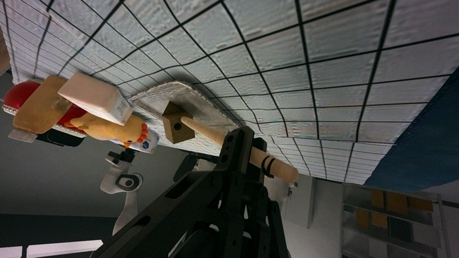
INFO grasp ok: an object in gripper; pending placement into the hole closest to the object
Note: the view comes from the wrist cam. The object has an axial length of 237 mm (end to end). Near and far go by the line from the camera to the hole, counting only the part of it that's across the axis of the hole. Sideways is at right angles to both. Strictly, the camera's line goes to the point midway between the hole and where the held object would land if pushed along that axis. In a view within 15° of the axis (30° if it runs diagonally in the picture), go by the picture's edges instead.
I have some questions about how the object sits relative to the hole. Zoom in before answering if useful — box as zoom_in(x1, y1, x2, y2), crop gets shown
zoom_in(110, 70, 210, 170)
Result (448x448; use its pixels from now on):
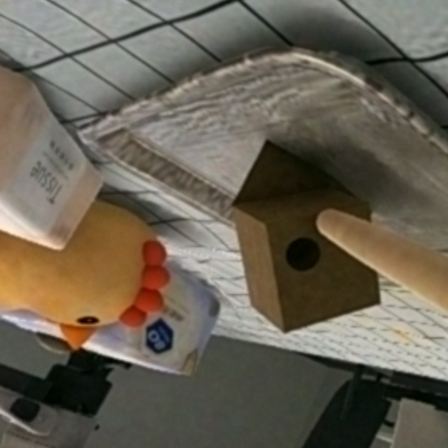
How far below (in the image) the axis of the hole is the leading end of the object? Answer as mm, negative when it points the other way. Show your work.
Leading end at [330, 222], hole at [303, 254]
Gap along the axis ≈ 9.3 mm
Pushed straight in, it lands at [321, 217]
Its miss has a component of 40.3 px up in the image
Scale that way ≈ 2.33 px/mm
Offset = 40.3 / 2.33 = 17.3 mm
=> -17.3
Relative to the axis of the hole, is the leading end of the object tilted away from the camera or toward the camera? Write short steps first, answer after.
Leading end at [330, 222]
50 mm back along its center line: [367, 241]
If it were straight, that would be at [387, 248]
The difference has a component of 19.8 px toward the camera
At about 2.42 px/mm, that's 19.8 / 2.42 = 8.2 mm
Its rear end leans asin(8.2 / 50) = 9° that way, so its leading end points away from the camera
=> away
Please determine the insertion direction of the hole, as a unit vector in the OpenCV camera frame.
[-0.64, -0.24, 0.73]
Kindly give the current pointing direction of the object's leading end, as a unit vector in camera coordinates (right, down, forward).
[-0.52, -0.19, 0.83]
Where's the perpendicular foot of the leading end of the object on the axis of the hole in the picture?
[312, 258]
